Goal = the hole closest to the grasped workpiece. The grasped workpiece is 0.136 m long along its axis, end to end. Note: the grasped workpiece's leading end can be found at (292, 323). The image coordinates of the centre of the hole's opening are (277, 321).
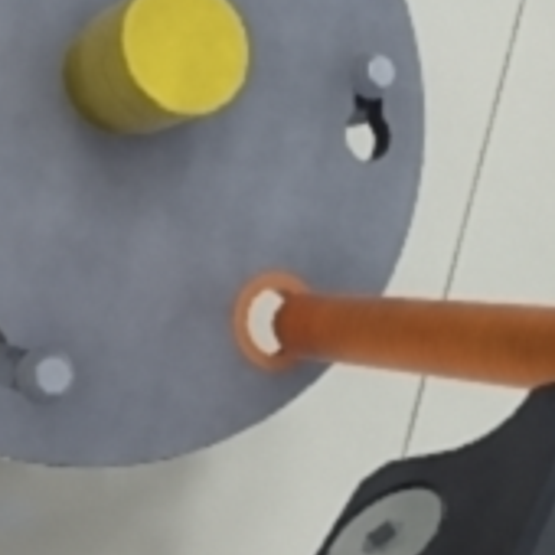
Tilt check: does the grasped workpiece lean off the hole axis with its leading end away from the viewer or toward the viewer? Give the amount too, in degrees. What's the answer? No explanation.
Away, 1°
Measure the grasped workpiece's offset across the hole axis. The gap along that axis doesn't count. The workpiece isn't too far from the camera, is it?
Yes, it is.
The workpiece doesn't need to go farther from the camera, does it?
No, it doesn't.
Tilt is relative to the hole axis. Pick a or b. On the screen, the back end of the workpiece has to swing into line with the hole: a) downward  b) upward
b
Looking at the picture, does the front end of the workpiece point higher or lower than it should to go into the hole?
higher
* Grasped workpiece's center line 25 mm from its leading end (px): (364, 331)
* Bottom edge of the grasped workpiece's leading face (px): (292, 350)
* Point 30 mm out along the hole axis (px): (366, 314)
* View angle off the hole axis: 30°
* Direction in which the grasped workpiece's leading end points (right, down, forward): [-0.56, 0.03, 0.83]
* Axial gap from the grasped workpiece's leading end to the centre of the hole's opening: 2.5 mm
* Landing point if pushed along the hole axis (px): (285, 324)
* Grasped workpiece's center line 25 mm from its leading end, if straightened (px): (367, 319)
